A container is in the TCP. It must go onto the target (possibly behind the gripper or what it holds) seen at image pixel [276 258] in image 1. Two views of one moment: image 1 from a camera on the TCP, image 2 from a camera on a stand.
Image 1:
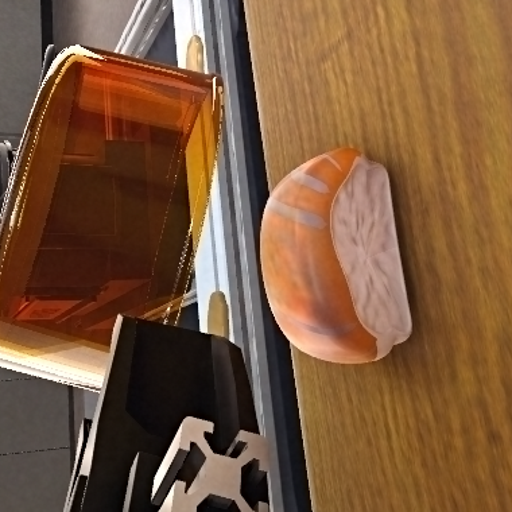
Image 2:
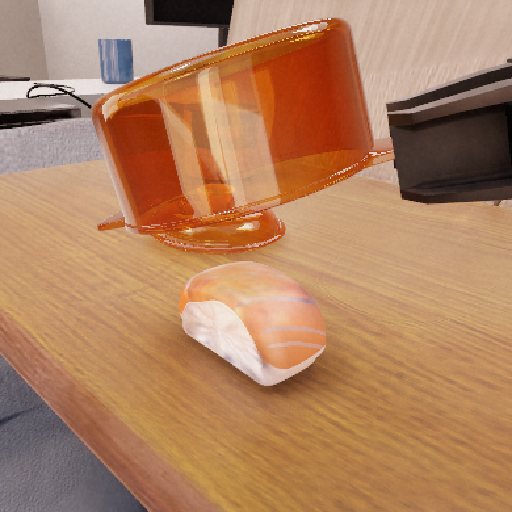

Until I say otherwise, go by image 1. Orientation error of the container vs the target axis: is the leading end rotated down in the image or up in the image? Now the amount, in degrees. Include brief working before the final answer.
Leading end at x=175, y=235
30 mm back along its center line: x=62, y=207
If it were straight, that would be at x=59, y=236
The difference has a component of 29.6 px up in the image
At about 4.03 px/mm, that's 29.6 / 4.03 = 7.3 mm
Its tail end leans asin(7.3 / 30) = 14° that way, so its leading end points down in the image
=> 14 degrees down
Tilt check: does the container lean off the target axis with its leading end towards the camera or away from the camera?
towards
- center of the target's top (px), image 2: x=251, y=273
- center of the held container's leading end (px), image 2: x=246, y=187
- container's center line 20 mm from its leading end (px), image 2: x=230, y=126
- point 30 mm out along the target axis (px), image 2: x=256, y=189
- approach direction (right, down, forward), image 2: [-0.01, 0.87, 0.50]
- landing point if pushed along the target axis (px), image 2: x=242, y=267
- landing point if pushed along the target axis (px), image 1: x=276, y=235
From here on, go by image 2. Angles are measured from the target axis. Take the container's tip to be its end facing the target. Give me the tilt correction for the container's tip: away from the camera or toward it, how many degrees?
Away from the camera, 5°
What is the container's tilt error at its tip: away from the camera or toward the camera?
The tip is off by 5° toward the camera.
